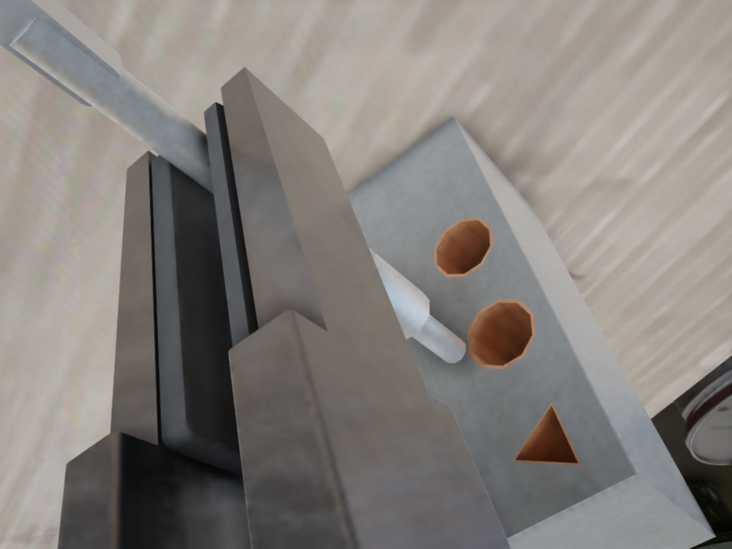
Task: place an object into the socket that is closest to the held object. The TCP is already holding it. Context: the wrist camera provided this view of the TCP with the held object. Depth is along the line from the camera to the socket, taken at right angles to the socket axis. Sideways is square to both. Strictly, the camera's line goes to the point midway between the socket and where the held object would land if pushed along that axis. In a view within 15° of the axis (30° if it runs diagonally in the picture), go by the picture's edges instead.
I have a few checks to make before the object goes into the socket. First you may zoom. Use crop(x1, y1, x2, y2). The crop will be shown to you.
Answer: crop(370, 260, 570, 460)
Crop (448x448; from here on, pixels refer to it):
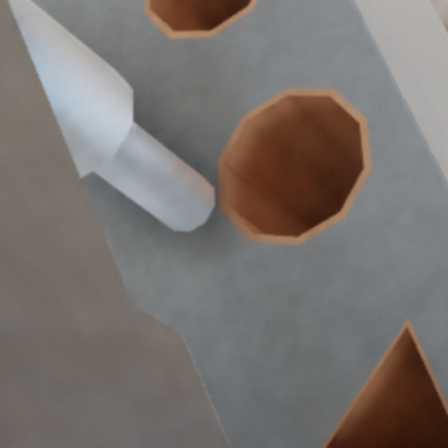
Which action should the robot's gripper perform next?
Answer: Move the object 7.6 mm up in the image. Then guide it straight in.
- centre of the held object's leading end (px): [189, 204]
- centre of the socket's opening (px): [292, 164]
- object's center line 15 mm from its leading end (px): [83, 122]
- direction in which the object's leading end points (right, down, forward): [0.59, 0.46, 0.66]
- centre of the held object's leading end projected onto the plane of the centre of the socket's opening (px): [231, 236]
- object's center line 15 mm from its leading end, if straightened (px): [83, 124]
